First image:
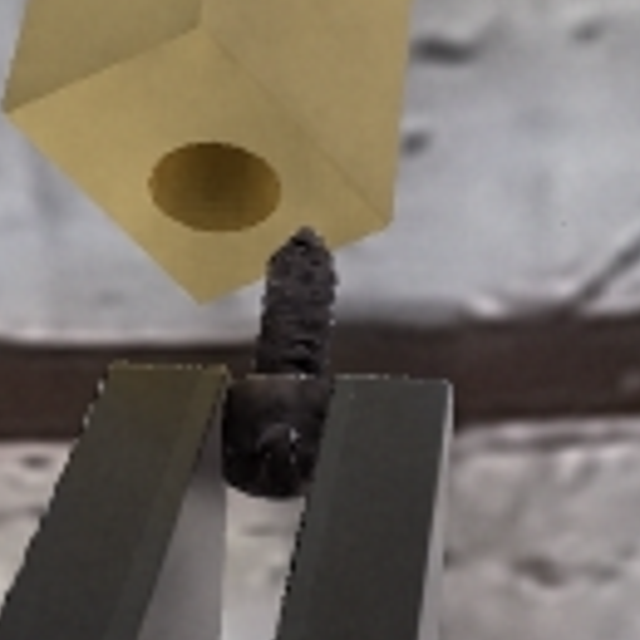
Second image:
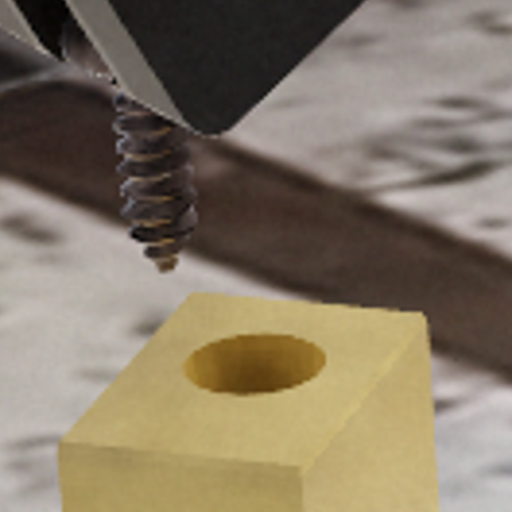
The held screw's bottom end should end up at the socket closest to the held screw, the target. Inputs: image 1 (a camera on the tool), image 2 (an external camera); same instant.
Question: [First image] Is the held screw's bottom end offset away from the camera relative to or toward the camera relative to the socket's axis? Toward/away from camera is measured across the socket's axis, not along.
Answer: Toward

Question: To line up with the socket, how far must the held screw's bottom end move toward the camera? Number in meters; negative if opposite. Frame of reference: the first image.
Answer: -0.0022

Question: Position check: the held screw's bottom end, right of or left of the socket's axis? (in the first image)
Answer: Right

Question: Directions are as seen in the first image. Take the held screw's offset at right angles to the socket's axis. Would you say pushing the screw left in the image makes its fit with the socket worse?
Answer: No

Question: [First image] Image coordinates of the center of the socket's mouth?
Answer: (215, 188)

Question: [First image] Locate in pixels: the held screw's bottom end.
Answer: (305, 233)

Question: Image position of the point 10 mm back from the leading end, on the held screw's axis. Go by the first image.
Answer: (288, 367)

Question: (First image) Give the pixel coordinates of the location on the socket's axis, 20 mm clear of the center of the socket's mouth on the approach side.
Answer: (172, 460)

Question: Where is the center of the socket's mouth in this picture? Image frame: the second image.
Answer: (254, 363)

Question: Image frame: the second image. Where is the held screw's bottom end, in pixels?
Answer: (167, 267)

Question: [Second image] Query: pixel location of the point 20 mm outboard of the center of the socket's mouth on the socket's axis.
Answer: (229, 47)

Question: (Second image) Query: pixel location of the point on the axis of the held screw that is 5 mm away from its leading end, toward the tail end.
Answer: (160, 190)

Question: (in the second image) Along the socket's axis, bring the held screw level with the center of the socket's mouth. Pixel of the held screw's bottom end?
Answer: (173, 339)

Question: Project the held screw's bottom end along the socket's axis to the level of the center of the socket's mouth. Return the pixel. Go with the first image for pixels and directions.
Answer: (312, 174)
